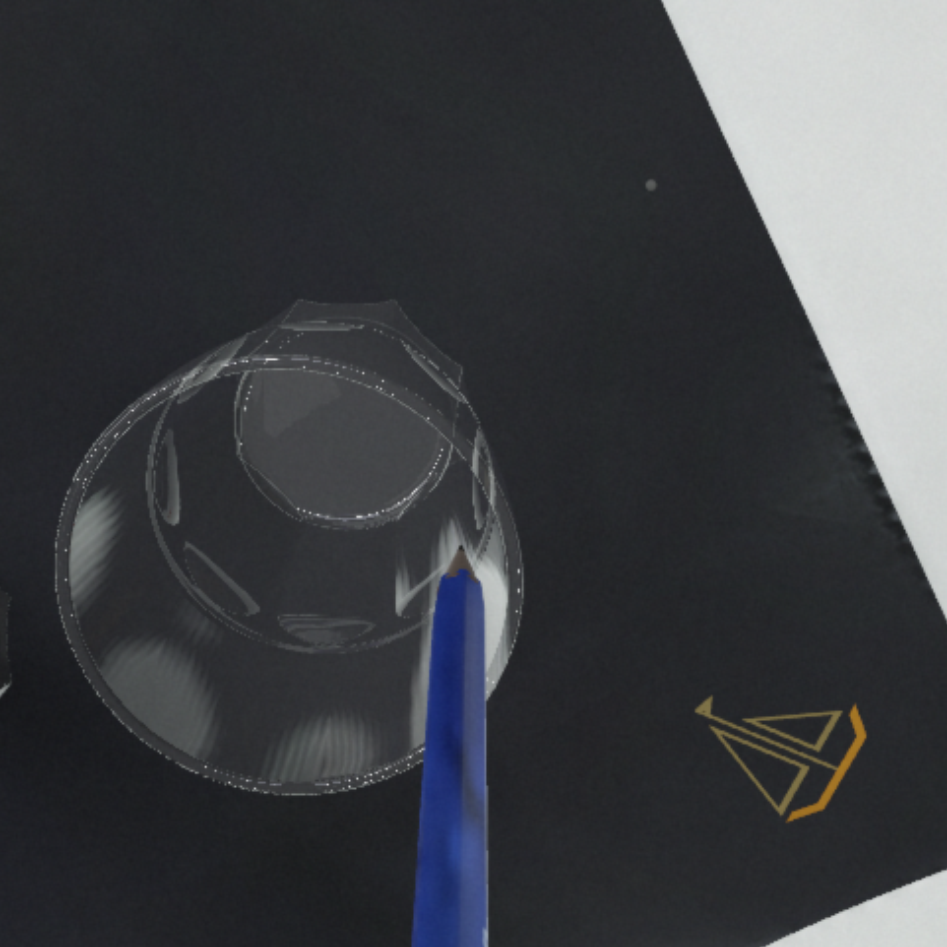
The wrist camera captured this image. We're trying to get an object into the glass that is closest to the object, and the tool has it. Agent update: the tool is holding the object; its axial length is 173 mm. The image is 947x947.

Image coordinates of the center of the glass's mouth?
(286, 586)
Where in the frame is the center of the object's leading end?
(460, 545)
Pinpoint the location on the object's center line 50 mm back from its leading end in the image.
(455, 717)
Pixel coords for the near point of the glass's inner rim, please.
(324, 372)
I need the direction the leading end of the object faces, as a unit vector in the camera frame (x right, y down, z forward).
[0.05, -0.39, 0.92]
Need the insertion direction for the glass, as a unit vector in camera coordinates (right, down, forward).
[0.05, -0.28, 0.96]
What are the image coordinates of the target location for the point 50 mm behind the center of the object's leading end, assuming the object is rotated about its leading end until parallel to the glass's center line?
(457, 679)
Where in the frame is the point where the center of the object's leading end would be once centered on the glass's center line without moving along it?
(284, 592)
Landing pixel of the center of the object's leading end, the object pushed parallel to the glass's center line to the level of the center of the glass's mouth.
(460, 540)
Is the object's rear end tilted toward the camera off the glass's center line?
no
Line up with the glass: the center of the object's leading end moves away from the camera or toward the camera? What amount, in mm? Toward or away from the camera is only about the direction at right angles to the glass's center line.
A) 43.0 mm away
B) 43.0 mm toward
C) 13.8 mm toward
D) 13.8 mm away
D
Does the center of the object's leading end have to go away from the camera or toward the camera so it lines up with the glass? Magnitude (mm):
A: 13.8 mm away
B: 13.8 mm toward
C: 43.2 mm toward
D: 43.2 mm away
A
